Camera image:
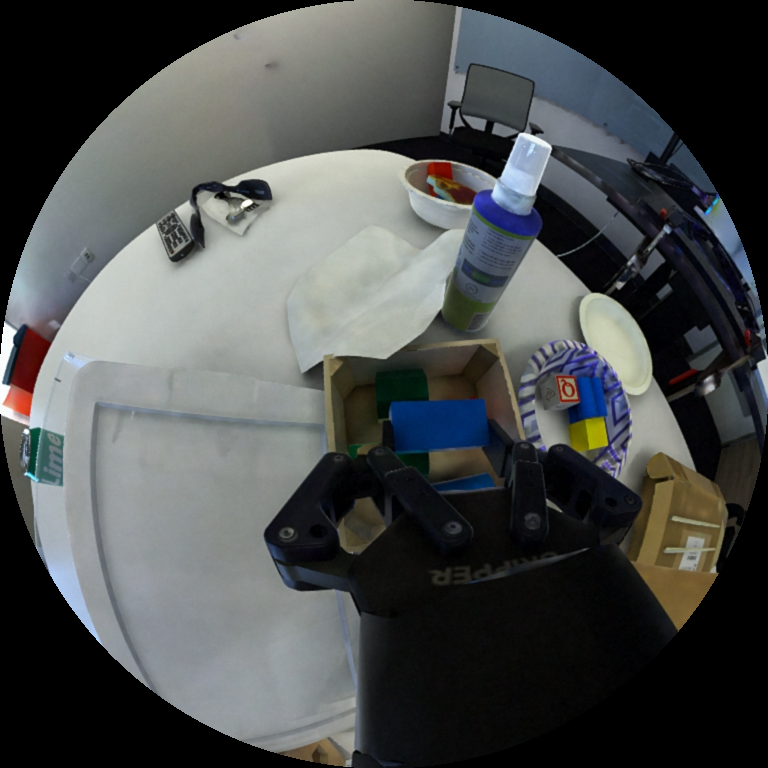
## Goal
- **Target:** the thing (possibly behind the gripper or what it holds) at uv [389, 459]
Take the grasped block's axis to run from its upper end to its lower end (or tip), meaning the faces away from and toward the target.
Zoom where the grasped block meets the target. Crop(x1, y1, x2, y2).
crop(300, 330, 560, 590)
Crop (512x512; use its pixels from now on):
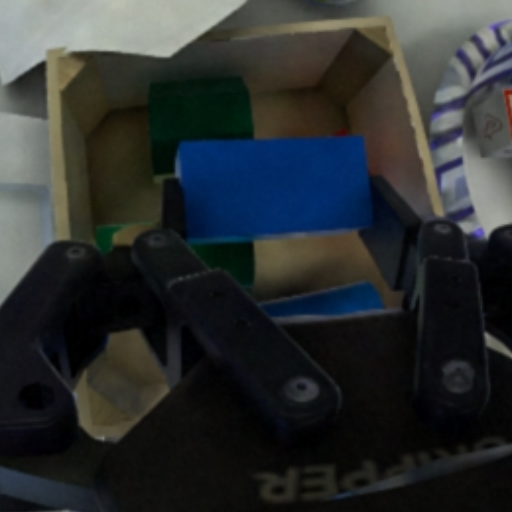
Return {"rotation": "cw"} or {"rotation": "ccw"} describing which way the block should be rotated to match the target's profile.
{"rotation": "ccw"}
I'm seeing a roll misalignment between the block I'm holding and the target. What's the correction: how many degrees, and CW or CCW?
3° CCW
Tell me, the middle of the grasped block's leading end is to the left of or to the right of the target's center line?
Right
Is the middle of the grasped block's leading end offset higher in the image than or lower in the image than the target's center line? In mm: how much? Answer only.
Higher, 18.2 mm
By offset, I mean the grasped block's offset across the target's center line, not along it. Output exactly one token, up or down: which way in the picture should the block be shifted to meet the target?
down
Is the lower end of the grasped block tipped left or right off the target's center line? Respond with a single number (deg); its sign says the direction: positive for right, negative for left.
-1
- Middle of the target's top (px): (175, 255)
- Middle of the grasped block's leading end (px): (260, 199)
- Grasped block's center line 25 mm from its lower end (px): (276, 187)
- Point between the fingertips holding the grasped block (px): (271, 196)
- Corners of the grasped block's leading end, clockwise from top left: (174, 162), (334, 156), (341, 234), (177, 244)
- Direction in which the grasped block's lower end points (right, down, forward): [-0.03, 0.32, 0.95]
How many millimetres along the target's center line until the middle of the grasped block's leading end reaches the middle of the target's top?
Unclear from nearly end-on: probably 3 to 23 mm. A side view would help.
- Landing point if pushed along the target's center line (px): (253, 205)
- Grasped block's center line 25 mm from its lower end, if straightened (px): (275, 185)
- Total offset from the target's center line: 34.4 mm
